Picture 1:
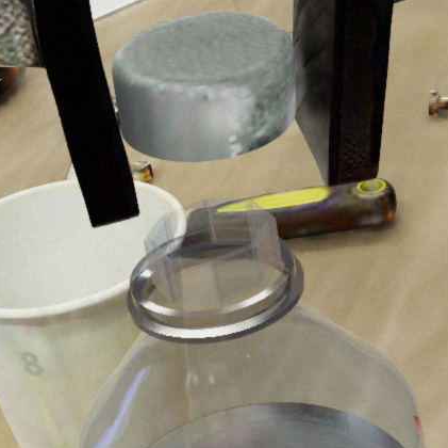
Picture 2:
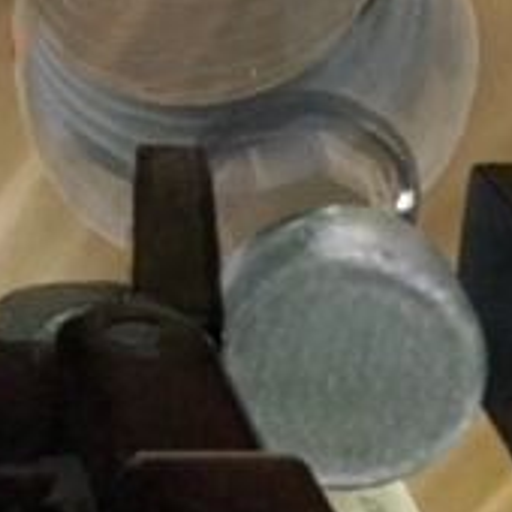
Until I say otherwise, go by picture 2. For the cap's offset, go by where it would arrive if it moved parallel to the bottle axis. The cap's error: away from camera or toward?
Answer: Toward the camera.
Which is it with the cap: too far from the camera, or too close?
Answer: Too close to the camera, 6.5 mm.
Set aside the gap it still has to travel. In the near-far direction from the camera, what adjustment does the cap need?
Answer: Move it farther from the camera.
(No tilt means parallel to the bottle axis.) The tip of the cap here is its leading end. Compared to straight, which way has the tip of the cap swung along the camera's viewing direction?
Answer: Away from the camera
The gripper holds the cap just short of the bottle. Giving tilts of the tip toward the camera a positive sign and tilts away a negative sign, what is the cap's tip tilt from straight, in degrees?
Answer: -4°
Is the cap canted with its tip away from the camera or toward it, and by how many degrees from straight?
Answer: Tip away from the camera, 4°
